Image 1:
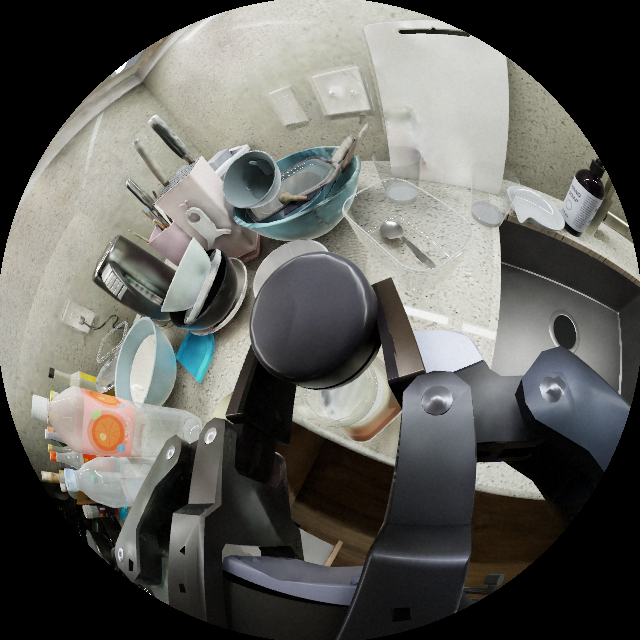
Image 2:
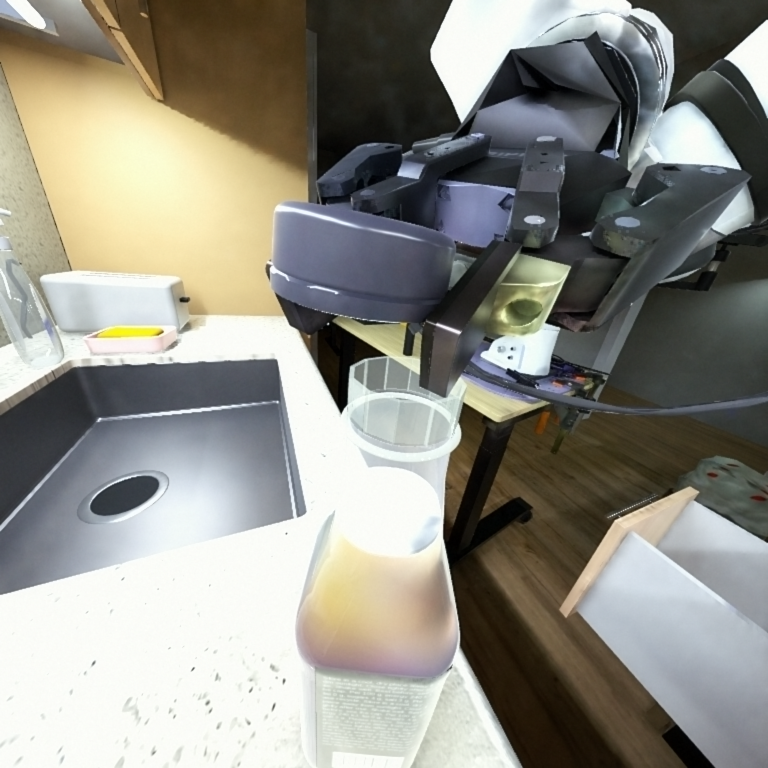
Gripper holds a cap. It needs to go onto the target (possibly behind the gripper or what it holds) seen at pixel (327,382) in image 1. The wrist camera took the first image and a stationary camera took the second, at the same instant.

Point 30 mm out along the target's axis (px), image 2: [422, 266]
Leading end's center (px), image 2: [361, 296]
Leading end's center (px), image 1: [323, 327]
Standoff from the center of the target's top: 22 mm
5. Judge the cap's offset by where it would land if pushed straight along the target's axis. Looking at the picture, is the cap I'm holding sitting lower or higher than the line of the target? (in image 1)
higher
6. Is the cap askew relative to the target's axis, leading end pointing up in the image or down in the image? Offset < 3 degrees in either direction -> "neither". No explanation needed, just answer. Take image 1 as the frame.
neither
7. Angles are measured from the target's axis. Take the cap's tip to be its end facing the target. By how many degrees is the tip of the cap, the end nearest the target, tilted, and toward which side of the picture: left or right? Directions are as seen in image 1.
6° to the right
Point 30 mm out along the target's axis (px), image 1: [294, 369]
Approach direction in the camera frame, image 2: [-0.10, 0.91, 0.41]
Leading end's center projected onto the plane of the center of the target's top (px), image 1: [340, 345]
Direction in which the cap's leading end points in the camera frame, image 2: [-0.17, 0.87, 0.46]
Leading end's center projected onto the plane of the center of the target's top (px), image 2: [356, 380]
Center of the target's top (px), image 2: [406, 375]
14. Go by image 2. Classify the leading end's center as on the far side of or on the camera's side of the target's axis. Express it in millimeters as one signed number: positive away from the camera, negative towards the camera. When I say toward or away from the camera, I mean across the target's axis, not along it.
-8
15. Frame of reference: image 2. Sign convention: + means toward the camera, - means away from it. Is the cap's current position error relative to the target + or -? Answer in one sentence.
The error is +.
